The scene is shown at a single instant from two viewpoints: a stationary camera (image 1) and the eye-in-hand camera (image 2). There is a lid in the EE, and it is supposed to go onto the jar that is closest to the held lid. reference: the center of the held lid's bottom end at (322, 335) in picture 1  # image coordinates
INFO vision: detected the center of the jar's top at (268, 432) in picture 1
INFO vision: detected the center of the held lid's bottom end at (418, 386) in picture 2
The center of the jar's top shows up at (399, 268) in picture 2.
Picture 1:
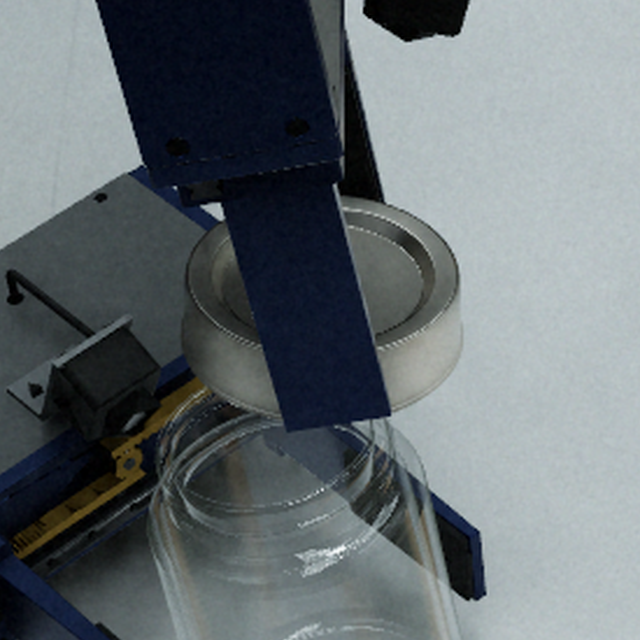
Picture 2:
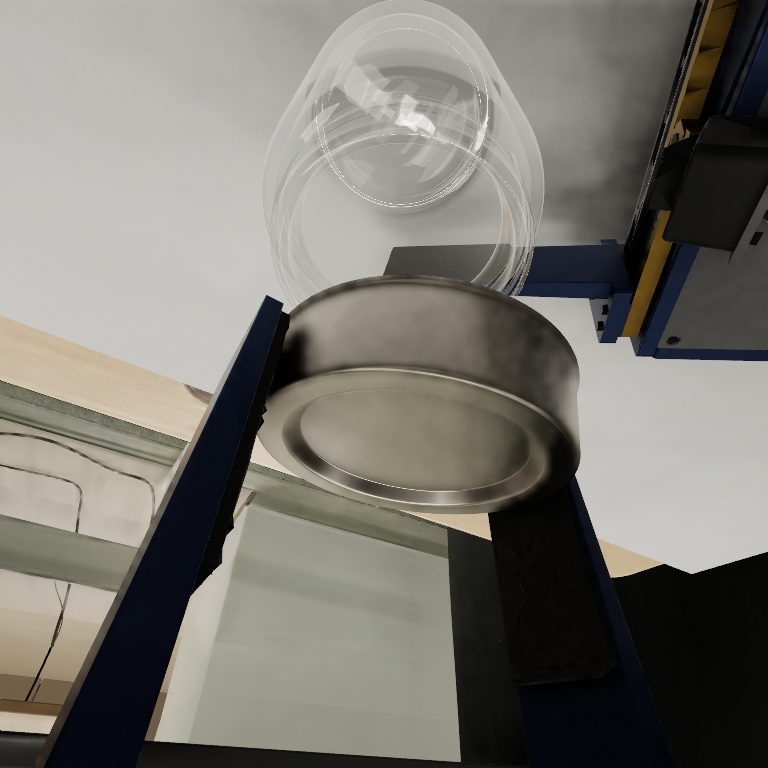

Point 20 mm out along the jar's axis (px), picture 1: (253, 373)
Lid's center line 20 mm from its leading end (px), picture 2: (409, 459)
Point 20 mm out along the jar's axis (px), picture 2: (399, 322)
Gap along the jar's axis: 15.7 mm
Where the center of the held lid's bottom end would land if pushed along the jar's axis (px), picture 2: (417, 344)
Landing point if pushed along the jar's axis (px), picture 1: (333, 382)
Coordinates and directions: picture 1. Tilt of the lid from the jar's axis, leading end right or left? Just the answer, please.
Left
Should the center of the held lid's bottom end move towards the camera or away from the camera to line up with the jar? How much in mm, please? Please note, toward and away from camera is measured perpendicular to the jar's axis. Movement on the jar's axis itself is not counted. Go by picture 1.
Towards, 14.5 mm
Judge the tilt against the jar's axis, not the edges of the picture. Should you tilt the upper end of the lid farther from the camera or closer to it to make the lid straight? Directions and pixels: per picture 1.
farther
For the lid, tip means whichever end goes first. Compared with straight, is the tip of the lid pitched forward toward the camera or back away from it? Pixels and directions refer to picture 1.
The tip is pitched back away from the camera.
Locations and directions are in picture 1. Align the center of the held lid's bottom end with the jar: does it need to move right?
No
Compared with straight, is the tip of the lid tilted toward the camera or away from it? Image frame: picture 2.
The tip is tilted 9° toward the camera.
